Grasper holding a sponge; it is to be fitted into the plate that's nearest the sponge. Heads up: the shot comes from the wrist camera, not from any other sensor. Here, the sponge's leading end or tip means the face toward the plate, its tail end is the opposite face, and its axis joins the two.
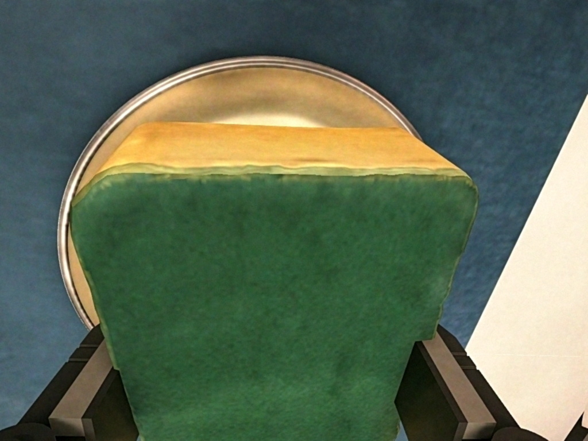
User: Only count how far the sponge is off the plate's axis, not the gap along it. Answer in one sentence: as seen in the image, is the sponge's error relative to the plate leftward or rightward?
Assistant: Its error is leftward.

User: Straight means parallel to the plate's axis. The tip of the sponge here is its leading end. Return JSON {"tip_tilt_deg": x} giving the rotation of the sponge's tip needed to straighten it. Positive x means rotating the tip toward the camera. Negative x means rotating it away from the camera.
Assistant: {"tip_tilt_deg": -7}

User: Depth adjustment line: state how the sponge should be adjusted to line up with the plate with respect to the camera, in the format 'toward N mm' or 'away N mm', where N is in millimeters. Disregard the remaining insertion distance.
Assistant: away 1.1 mm

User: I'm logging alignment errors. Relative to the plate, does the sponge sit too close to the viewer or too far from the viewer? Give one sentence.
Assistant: It sits too close to the viewer.

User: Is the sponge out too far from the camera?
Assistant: No
